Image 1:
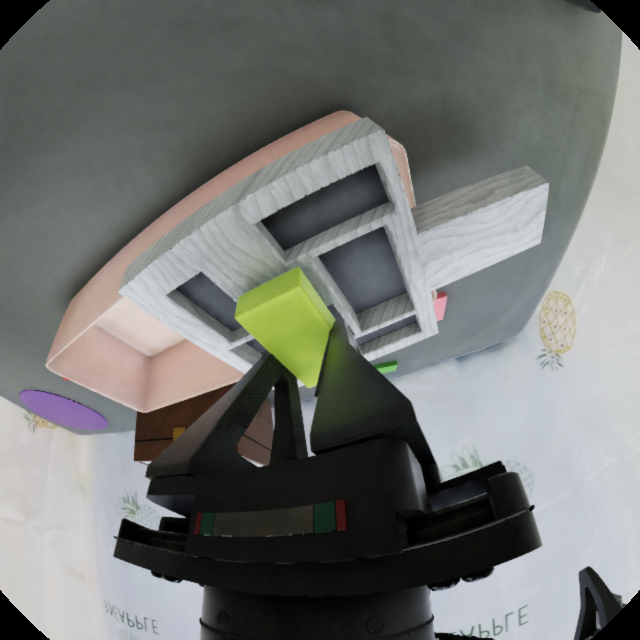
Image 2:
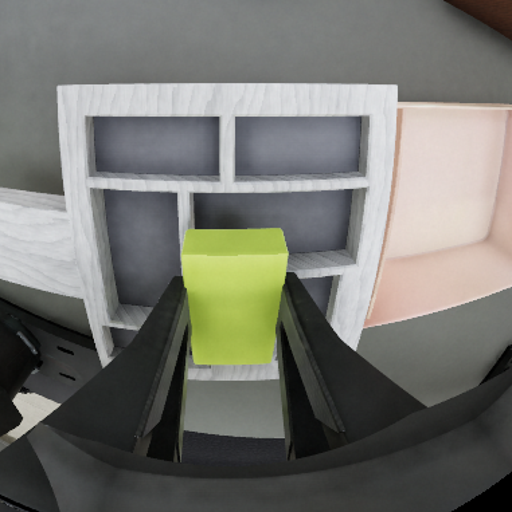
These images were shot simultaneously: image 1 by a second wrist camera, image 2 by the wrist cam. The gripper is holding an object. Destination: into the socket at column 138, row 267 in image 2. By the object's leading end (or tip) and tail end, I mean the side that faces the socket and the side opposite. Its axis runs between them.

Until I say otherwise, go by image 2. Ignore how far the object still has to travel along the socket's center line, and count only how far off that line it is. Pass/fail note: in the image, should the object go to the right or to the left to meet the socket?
To the left
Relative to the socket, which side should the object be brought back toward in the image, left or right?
Left
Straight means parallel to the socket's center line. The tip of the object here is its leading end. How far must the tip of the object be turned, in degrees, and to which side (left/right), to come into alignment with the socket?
2 degrees, right
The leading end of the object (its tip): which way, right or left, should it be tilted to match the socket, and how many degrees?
Right, 2°
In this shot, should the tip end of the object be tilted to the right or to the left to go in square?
It should be tilted to the right.
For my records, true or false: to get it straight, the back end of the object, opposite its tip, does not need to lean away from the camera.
True
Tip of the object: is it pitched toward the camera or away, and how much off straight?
Toward, 9°
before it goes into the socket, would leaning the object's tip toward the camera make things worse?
yes
